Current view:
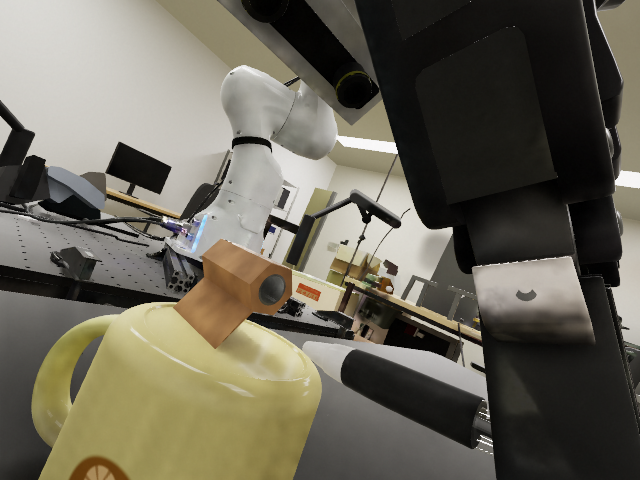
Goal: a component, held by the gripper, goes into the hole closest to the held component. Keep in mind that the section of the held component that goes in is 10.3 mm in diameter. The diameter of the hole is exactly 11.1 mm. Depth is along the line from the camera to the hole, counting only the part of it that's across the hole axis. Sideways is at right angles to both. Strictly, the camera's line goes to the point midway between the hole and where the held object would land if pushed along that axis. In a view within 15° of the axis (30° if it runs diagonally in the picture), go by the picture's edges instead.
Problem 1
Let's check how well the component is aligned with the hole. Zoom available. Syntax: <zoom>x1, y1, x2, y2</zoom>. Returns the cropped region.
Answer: <zoom>190, 230, 440, 480</zoom>
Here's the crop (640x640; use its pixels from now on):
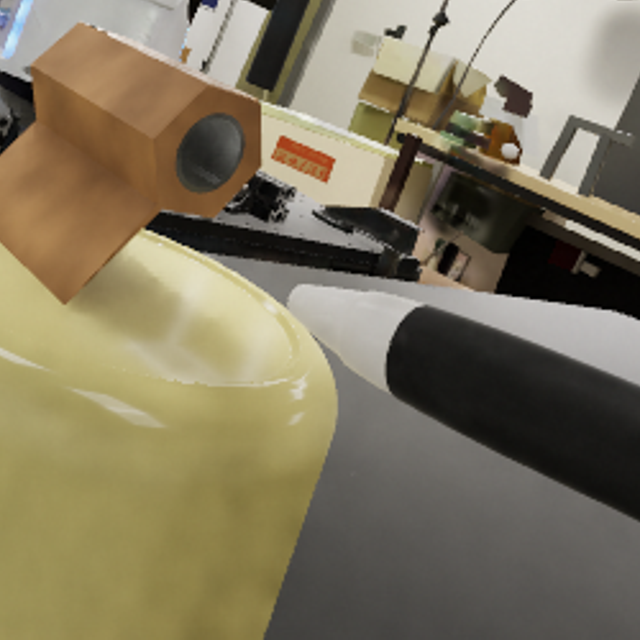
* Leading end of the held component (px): (297, 299)
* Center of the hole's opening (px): (211, 153)
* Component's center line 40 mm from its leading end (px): (594, 431)
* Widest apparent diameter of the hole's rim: 74 px
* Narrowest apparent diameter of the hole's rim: 53 px
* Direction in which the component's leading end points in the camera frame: [-0.73, -0.09, 0.68]
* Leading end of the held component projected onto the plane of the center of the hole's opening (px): (168, 209)
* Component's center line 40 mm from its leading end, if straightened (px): (576, 494)
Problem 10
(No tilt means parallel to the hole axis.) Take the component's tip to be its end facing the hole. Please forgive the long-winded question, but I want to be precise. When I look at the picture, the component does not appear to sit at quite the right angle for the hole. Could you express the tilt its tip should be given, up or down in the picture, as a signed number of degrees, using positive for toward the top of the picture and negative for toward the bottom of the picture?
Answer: +8.2°
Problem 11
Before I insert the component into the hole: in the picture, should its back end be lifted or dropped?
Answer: Dropped
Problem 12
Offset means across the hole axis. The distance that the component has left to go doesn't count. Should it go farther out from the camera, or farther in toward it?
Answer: Farther out from the camera, 1.0 mm.
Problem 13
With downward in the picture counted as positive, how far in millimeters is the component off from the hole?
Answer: +10.4 mm
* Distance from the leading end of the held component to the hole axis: 10.5 mm
